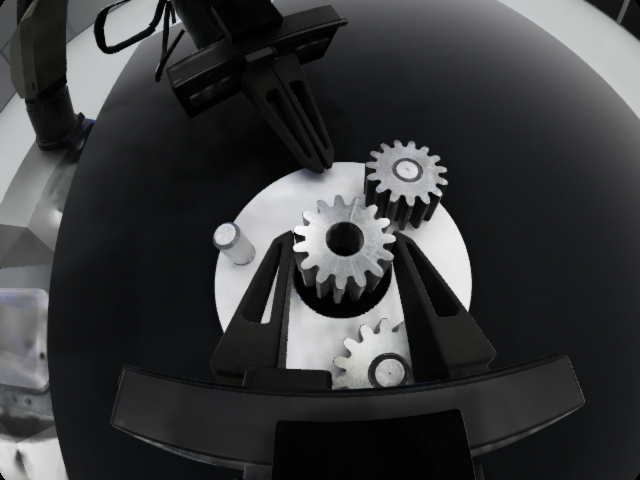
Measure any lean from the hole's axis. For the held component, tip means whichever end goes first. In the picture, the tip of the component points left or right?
left

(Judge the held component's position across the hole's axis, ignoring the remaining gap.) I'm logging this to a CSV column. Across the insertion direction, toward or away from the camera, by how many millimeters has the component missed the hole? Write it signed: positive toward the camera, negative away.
-2.5

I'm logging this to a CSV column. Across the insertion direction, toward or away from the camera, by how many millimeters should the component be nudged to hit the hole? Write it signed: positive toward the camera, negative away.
2.5

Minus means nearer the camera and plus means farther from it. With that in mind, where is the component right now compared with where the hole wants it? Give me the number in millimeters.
+2.5 mm
